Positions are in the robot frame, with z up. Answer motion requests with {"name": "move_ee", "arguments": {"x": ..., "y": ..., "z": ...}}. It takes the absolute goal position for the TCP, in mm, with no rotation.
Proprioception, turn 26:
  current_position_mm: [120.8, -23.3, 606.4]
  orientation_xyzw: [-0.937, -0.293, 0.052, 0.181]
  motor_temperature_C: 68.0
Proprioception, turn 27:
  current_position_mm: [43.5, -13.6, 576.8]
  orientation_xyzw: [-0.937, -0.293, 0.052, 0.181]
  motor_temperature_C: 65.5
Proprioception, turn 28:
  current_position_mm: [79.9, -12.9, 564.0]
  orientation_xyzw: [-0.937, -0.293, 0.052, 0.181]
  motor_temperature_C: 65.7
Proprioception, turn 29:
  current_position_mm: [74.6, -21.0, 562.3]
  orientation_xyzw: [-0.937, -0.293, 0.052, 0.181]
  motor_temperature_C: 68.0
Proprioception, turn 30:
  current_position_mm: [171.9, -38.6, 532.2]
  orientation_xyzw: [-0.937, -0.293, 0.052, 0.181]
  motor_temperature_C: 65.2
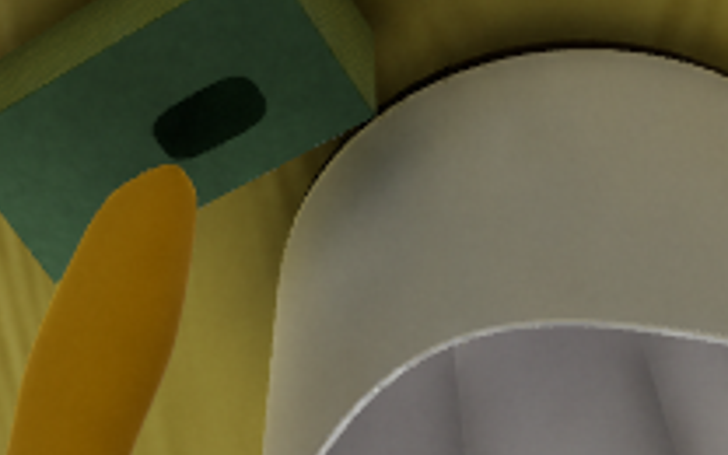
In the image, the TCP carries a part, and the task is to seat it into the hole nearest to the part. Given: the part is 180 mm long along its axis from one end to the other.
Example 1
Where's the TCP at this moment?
[171.9, -38.6, 532.2]
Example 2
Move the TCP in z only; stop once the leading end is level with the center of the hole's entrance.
{"name": "move_ee", "arguments": {"x": 171.9, "y": -38.6, "z": 502.5}}
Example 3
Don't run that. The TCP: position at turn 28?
[79.9, -12.9, 564.0]
